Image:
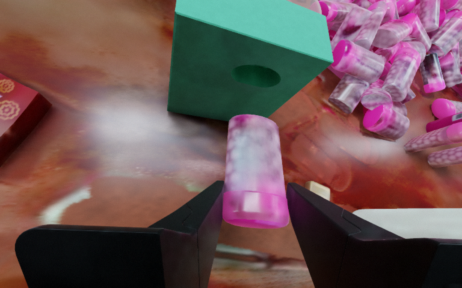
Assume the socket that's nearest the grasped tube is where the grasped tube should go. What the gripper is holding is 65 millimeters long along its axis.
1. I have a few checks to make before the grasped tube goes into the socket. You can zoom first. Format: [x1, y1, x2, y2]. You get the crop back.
[120, 0, 360, 240]
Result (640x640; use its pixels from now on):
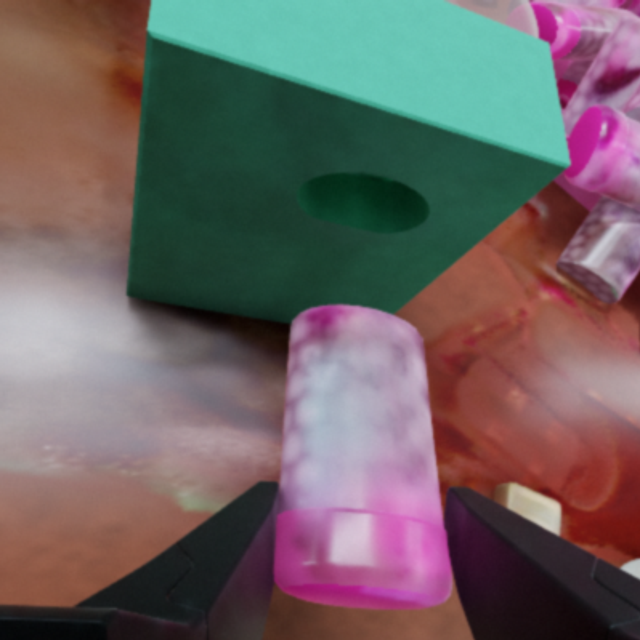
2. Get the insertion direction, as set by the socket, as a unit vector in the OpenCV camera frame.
[0.02, -0.95, 0.32]
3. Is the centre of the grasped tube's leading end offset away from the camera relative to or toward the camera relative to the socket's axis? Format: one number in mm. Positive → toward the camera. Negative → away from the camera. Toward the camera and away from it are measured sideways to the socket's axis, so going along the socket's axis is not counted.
-8
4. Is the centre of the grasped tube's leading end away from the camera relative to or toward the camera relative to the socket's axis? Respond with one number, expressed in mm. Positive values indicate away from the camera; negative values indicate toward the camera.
8
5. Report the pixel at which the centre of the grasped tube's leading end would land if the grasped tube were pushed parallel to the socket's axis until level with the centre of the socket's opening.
x=358, y=222
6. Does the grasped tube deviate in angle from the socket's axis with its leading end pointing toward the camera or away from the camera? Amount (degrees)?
Away, 12.0°
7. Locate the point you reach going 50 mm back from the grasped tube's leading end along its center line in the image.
x=364, y=526
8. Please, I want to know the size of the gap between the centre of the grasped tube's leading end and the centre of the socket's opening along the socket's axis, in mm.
33 mm
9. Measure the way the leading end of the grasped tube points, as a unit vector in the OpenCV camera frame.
[0.04, -0.86, 0.51]
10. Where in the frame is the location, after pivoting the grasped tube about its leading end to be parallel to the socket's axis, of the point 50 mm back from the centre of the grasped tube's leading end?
x=363, y=534
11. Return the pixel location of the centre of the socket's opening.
x=365, y=203
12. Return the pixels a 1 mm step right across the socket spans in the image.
3.9
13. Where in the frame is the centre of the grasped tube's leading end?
x=360, y=330
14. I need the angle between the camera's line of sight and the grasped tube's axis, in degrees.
53.5°
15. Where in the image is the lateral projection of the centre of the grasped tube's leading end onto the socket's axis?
x=368, y=317
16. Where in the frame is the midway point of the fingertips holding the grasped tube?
x=356, y=508
